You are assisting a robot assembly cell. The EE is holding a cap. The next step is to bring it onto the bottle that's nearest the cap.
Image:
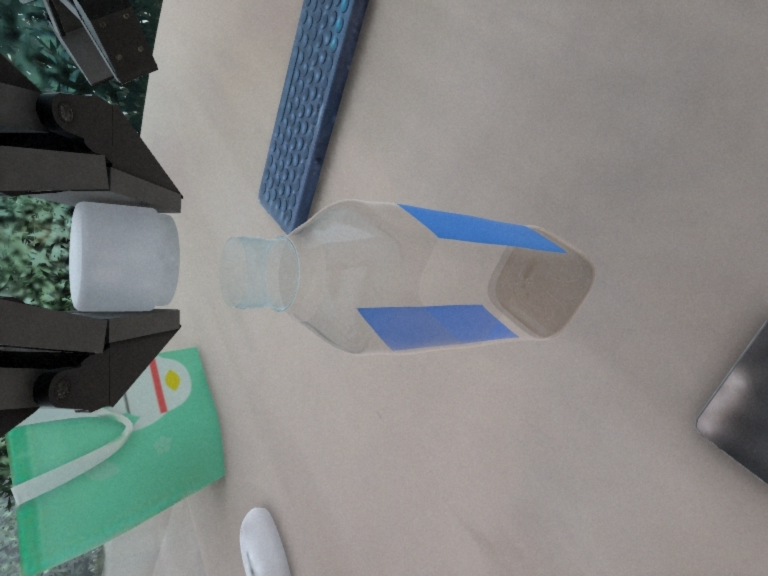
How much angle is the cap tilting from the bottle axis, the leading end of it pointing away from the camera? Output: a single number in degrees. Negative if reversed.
0

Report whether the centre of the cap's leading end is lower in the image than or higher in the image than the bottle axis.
Higher

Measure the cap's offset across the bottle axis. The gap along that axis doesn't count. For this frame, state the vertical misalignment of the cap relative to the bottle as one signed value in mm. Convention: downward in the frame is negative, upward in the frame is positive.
+3 mm

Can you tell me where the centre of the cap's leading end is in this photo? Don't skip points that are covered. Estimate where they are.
[166, 260]

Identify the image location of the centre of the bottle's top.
[237, 272]

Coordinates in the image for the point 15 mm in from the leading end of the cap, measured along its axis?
[113, 257]

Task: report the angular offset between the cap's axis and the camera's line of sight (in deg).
76

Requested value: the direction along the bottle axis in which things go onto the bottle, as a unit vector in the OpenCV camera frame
[0.77, 0.00, 0.64]

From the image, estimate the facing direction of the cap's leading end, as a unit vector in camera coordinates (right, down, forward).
[0.77, 0.01, 0.64]

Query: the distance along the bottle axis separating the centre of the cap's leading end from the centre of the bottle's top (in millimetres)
24

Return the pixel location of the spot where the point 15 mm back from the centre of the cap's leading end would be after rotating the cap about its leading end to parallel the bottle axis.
[113, 258]

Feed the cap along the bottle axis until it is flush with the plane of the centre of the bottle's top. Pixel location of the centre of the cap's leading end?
[240, 263]
